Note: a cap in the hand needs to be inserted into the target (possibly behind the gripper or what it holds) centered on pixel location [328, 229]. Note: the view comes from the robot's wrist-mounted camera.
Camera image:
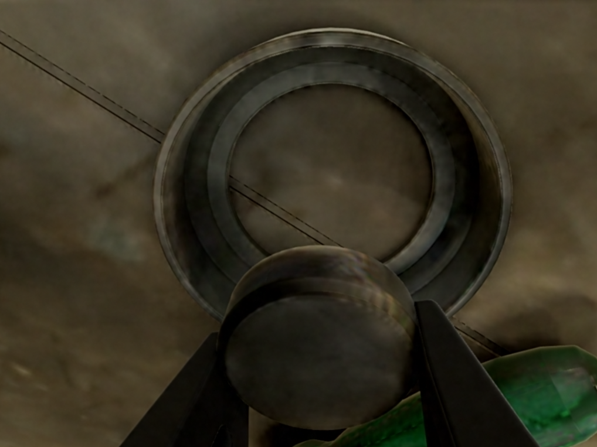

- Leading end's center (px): (321, 322)
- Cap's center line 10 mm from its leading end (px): (318, 365)
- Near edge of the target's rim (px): (335, 46)
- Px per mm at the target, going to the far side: 5.0
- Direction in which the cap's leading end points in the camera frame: [0.05, -0.58, 0.81]
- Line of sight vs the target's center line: 28.2°
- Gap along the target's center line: 12.2 mm
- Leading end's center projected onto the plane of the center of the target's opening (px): (322, 282)
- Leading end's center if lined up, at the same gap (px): (328, 266)

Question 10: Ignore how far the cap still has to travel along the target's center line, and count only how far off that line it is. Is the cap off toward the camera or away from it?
away

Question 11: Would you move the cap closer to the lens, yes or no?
Yes
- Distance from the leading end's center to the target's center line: 11.5 mm
